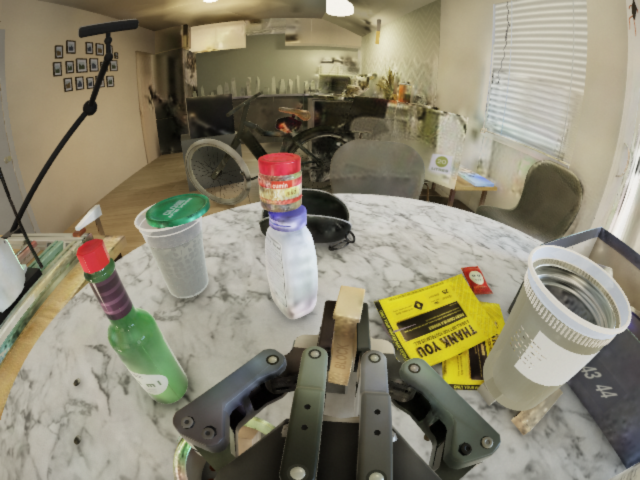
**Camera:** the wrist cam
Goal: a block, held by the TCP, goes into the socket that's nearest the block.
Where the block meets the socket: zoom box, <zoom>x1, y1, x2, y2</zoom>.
<zoom>240, 280, 410, 450</zoom>
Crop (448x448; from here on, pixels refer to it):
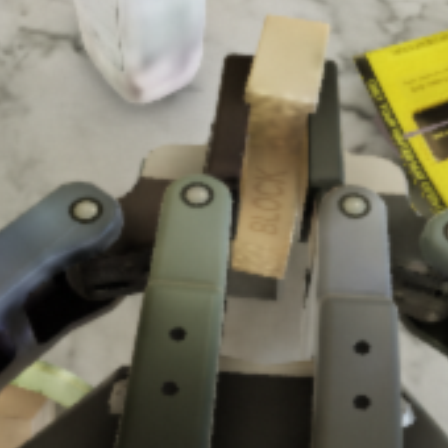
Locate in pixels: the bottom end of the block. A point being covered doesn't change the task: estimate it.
[265, 239]
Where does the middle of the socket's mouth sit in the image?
[252, 255]
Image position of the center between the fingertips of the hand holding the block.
[277, 88]
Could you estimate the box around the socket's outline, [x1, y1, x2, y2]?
[213, 212, 288, 301]
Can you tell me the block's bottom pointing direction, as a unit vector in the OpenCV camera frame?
[-0.02, 0.84, 0.54]
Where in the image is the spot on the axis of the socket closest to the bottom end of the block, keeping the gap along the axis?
[256, 225]
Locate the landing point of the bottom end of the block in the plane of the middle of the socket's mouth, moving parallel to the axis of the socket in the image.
[261, 268]
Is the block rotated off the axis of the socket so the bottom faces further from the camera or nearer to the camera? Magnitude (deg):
further, 1°
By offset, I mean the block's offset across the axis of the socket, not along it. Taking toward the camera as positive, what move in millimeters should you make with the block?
-4.2 mm
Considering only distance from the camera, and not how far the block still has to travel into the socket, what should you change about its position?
Move it farther from the camera
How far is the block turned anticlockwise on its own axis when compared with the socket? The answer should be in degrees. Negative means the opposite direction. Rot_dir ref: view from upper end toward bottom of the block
-7
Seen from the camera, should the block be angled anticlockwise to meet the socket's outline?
Yes
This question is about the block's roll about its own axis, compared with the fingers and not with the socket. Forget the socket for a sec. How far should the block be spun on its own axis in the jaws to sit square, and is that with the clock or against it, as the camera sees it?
8 degrees against the clock
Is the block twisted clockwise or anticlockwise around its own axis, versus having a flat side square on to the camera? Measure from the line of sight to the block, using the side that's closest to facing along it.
clockwise
